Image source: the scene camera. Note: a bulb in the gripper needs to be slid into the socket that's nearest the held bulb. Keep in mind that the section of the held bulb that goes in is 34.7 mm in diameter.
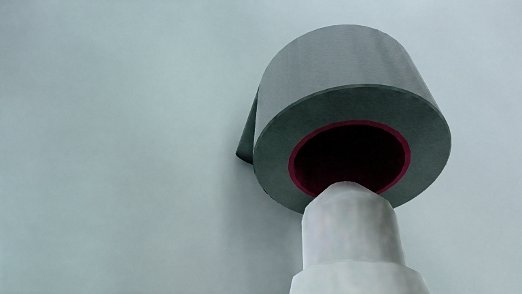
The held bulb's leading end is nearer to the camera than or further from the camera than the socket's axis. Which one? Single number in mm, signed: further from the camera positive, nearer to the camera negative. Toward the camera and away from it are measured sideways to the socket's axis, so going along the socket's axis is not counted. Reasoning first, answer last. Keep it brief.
Leading end at [344, 189], socket at [347, 166]
Gap along the axis ≈ 11.4 mm
Pushed straight in, it lands at [339, 161]
Its miss has a component of 5.9 px nearer to the camera
Scale that way ≈ 2.07 px/mm
Offset = 5.9 / 2.07 = 2.9 mm
So: -2.9

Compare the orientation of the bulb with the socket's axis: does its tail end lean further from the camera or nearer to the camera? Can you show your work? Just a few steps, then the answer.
Leading end at [344, 189]
20 mm back along its center line: [352, 257]
If it were straight, that would be at [354, 250]
The difference has a component of 7.3 px further from the camera
At about 1.9 px/mm, that's 7.3 / 1.9 = 3.8 mm
Its tail end leans asin(3.8 / 20) = 11° that way, so its leading end points nearer to the camera
So: Further

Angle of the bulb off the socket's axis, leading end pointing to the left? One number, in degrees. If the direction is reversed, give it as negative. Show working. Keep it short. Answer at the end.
Leading end at [344, 189]
20 mm back along its center line: [352, 257]
If it were straight, that would be at [354, 250]
The difference has a component of 3.8 px to the left
At about 3.95 px/mm, that's 3.8 / 3.95 = 1.0 mm
Its tail end leans asin(1.0 / 20) = 3° that way, so its leading end points to the right
So: -3
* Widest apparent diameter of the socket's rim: 113 px
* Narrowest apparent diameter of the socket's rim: 74 px
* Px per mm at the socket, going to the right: 3.1
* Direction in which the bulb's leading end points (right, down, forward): [0.04, -0.82, 0.57]
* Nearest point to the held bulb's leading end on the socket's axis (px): [353, 193]
